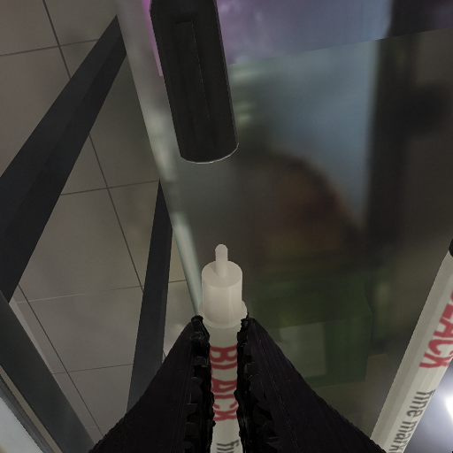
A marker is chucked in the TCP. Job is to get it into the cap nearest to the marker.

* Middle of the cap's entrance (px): (208, 149)
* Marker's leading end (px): (221, 245)
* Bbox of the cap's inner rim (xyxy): [184, 137, 233, 162]
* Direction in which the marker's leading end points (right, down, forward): [-0.01, -0.80, -0.60]
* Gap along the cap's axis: 13.8 mm
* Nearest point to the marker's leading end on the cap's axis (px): (220, 214)
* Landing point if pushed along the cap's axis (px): (208, 177)

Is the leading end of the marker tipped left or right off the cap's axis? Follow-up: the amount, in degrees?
Right, 8°

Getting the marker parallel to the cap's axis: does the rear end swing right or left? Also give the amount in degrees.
Right, 8°

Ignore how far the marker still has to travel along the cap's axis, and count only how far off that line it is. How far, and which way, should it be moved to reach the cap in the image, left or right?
1.0 mm right

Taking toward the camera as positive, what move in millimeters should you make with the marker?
-9.5 mm

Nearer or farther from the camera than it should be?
nearer
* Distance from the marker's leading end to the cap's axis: 9.5 mm
